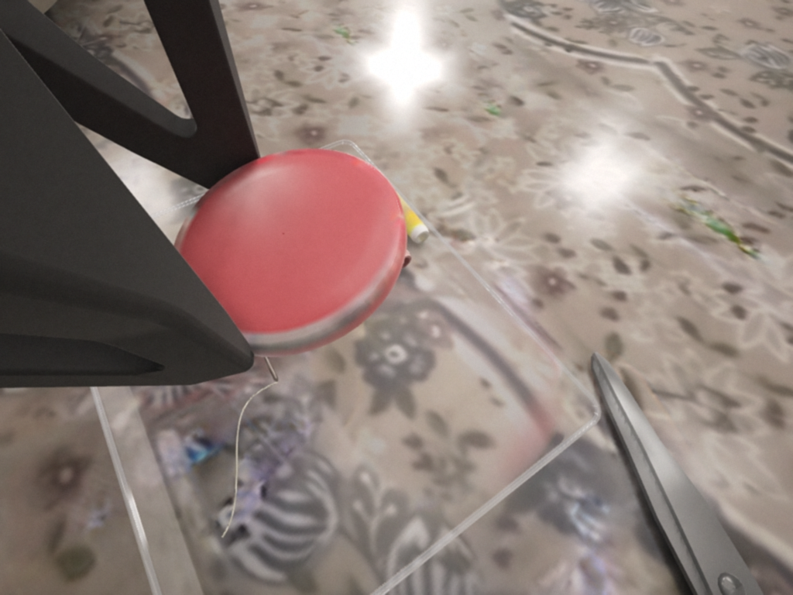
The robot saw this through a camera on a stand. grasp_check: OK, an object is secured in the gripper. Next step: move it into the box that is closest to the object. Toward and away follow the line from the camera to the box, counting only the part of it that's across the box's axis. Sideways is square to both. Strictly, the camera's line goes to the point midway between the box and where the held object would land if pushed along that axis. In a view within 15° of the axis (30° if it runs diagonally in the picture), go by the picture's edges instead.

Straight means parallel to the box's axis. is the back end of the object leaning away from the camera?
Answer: no
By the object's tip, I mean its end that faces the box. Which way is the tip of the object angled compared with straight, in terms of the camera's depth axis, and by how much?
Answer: Away from the camera, 2°
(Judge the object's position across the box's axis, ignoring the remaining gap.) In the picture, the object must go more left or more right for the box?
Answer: More left
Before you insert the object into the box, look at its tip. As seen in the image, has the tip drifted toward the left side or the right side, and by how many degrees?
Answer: The right side, 10 degrees
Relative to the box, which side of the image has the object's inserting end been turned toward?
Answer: Right
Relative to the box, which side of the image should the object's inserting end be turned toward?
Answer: Left
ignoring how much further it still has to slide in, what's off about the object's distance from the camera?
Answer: it's too far
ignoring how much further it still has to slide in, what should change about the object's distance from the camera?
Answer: make it closer
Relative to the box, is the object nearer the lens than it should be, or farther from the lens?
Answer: Farther
